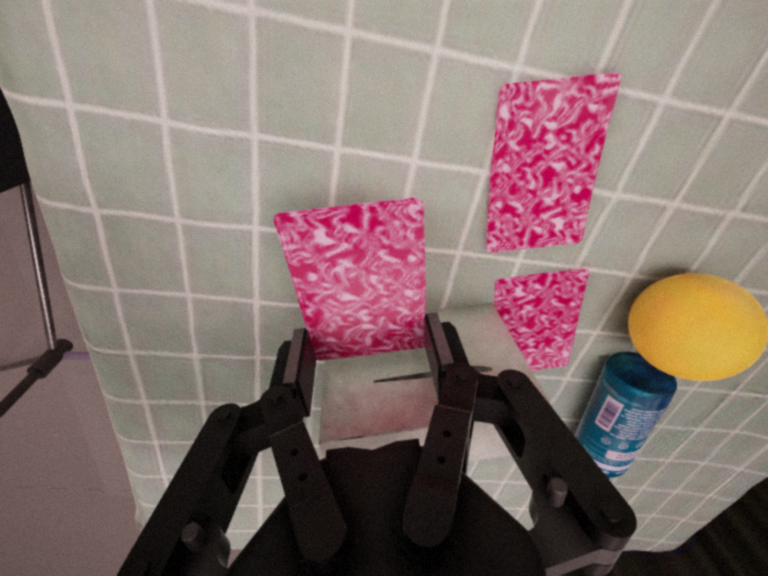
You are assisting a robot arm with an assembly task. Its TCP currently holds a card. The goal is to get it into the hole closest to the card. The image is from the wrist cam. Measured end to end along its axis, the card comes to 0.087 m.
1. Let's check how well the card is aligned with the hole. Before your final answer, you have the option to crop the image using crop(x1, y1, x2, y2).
crop(180, 90, 540, 450)
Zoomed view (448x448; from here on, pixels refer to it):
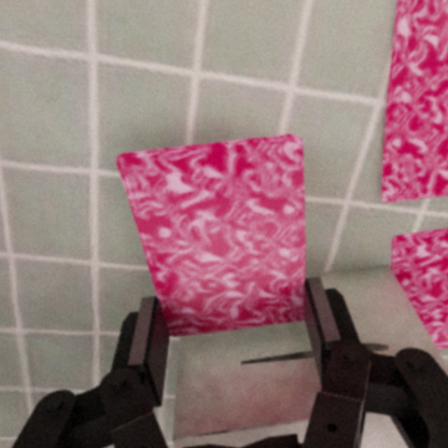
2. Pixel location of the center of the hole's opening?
(314,352)
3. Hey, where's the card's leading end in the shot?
(238,329)
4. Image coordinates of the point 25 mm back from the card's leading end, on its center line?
(231,288)
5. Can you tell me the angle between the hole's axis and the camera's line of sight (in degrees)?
42.9
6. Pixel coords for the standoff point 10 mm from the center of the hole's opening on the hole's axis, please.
(313,335)
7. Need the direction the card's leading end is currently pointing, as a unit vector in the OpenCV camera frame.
[0.07, 0.75, 0.65]
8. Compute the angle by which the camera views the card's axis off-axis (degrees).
39.1
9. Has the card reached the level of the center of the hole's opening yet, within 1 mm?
no
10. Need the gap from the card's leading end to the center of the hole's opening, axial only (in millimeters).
11.7
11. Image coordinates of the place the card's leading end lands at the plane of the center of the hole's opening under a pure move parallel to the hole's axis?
(241,349)
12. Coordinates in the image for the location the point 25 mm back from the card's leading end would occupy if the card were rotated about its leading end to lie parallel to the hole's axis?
(230,282)
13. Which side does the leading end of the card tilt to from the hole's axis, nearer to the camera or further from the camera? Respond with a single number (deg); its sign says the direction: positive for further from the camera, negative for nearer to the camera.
7.3
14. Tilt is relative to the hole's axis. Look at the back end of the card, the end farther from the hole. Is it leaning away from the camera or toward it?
Toward it
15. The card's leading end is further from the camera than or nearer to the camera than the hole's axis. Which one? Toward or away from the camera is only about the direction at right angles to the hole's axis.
further
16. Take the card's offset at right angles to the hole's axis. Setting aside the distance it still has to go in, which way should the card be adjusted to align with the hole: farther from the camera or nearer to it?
Nearer
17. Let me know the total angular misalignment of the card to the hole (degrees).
7.4
